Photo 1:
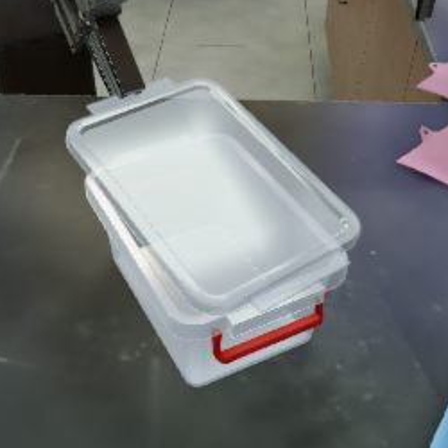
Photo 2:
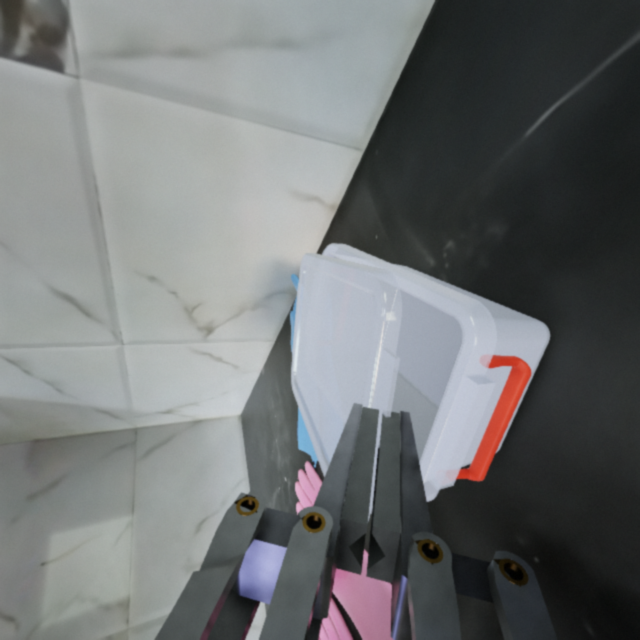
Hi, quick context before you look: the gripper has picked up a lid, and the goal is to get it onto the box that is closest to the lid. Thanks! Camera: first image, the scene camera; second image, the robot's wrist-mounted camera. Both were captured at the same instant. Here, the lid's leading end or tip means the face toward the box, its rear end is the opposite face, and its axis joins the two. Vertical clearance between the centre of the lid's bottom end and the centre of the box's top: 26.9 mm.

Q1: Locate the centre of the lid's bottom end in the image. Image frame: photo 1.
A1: [206, 183]

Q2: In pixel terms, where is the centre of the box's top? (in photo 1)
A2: [206, 213]

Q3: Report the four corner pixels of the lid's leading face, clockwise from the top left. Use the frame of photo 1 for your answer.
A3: [56, 134], [206, 78], [371, 237], [206, 327]

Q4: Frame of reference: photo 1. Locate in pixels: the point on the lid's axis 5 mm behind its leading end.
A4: [207, 179]

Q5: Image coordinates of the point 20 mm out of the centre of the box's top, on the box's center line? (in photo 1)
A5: [206, 193]

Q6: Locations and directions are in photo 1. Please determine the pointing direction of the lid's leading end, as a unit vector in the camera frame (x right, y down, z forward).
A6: [-0.07, 0.61, 0.79]

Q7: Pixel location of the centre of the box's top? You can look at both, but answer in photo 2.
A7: [357, 349]

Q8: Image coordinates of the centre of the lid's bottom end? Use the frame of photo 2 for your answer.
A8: [328, 353]

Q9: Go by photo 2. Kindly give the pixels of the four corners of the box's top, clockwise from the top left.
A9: [319, 238], [503, 321], [420, 532], [299, 361]

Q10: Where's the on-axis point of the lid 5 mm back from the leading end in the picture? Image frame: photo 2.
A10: [322, 353]

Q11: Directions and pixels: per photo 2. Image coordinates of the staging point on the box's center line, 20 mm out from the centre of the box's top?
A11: [336, 350]

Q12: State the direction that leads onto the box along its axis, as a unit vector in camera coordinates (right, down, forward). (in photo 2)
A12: [0.90, 0.00, 0.43]

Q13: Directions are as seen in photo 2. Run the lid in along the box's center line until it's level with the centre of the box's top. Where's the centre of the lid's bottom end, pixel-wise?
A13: [358, 352]

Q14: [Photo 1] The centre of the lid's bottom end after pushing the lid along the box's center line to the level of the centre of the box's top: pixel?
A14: [206, 211]

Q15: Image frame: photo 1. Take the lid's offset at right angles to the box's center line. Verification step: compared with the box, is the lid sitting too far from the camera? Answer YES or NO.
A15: YES

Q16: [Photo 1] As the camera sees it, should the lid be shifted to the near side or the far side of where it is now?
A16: the near side

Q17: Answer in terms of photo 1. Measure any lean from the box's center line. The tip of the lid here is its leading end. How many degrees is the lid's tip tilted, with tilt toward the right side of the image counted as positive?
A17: -6.9°

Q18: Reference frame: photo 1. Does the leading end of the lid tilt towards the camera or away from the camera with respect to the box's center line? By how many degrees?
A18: 8.5 degrees away

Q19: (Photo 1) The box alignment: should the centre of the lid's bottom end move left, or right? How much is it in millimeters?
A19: 0 mm

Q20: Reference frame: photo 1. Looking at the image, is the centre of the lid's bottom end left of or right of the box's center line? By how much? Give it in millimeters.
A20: 0 mm

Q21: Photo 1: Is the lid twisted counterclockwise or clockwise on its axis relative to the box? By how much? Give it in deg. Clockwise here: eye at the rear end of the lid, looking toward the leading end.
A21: 8.5 degrees counterclockwise

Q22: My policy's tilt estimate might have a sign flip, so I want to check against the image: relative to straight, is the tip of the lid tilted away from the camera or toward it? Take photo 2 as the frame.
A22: The tip is tilted toward the camera.
